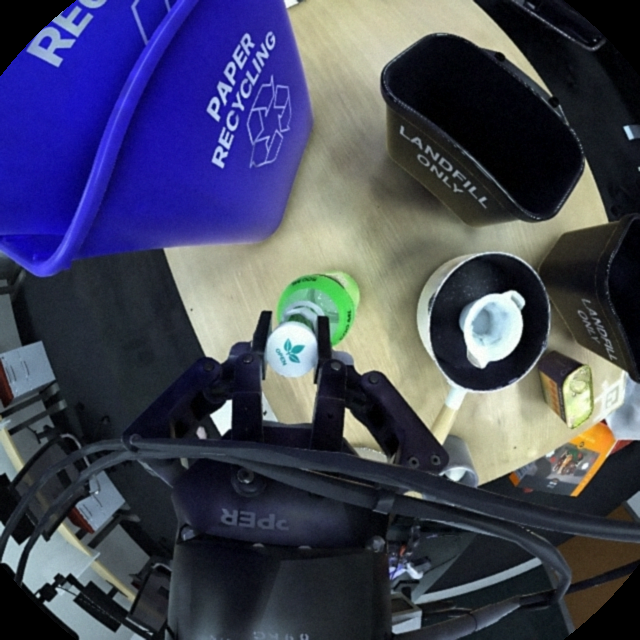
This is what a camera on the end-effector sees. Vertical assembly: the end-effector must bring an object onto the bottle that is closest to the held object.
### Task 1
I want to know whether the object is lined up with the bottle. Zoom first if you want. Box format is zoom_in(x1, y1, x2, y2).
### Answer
zoom_in(240, 290, 350, 400)
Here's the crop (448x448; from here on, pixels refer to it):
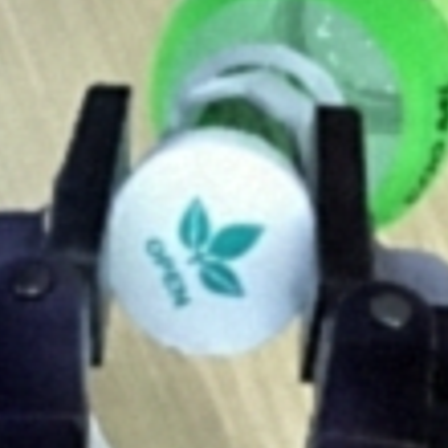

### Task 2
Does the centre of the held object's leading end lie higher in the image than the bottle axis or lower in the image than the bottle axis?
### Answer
Lower

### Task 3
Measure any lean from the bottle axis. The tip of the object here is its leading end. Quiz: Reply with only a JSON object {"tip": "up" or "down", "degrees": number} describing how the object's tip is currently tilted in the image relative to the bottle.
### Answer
{"tip": "down", "degrees": 7}

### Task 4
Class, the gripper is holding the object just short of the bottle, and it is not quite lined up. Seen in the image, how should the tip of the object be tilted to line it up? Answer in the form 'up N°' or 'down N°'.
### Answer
up 7°

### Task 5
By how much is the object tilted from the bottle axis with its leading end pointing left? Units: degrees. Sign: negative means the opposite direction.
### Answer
15
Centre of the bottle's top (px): [229, 161]
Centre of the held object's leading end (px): [214, 225]
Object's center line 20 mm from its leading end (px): [212, 250]
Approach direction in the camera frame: [0.17, -0.19, 0.97]
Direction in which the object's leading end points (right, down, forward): [-0.08, -0.08, 0.99]
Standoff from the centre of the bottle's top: 8.3 mm
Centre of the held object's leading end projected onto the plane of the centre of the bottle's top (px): [228, 211]
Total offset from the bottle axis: 8.1 mm
